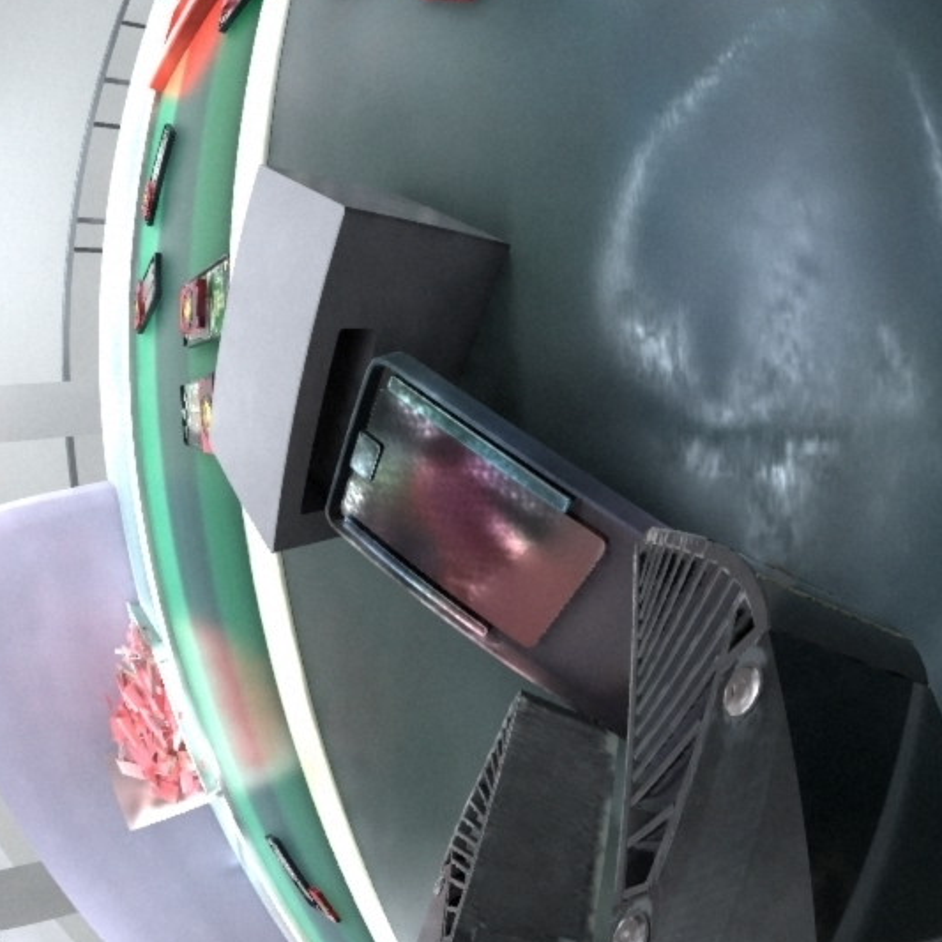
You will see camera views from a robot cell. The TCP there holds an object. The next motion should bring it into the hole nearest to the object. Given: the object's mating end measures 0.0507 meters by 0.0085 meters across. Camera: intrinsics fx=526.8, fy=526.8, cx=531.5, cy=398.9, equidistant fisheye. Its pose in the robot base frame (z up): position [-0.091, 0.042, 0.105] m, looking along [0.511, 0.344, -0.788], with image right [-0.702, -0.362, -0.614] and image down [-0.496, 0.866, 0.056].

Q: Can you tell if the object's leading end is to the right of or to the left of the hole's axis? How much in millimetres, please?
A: 2 mm right

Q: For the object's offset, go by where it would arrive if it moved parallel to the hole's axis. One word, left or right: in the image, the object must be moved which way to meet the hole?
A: left

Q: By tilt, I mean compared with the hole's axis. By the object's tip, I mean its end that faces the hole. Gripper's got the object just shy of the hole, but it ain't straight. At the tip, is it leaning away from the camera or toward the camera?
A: Toward

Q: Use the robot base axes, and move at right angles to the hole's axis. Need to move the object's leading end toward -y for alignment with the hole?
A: No

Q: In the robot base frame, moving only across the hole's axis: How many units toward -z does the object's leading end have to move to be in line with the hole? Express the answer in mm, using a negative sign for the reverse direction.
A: -1

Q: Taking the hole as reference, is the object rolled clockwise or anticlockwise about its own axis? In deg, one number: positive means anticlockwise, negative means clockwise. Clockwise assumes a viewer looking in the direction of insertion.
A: 2

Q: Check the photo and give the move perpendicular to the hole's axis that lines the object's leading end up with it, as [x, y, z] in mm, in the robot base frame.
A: [0.0, 1.5, 1.3]

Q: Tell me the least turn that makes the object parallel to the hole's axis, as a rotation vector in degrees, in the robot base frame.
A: [0, 17, 5]

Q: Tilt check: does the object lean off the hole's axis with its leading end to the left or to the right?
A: Left

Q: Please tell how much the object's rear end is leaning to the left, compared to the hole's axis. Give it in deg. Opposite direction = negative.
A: -8
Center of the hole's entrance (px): (334, 428)
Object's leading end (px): (354, 438)
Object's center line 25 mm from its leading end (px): (434, 501)
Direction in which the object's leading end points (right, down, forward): [-0.81, -0.53, 0.24]
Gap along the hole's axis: 7 mm
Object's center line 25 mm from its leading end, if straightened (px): (414, 503)
